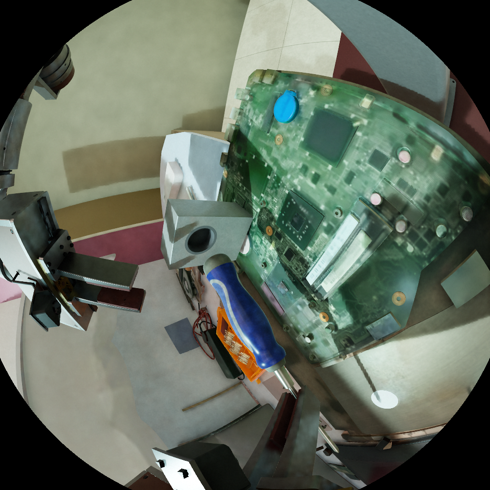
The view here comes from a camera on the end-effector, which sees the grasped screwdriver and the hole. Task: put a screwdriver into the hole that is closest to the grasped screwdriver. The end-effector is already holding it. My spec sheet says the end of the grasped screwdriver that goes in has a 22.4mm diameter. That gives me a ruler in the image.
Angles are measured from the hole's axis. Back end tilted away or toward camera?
away
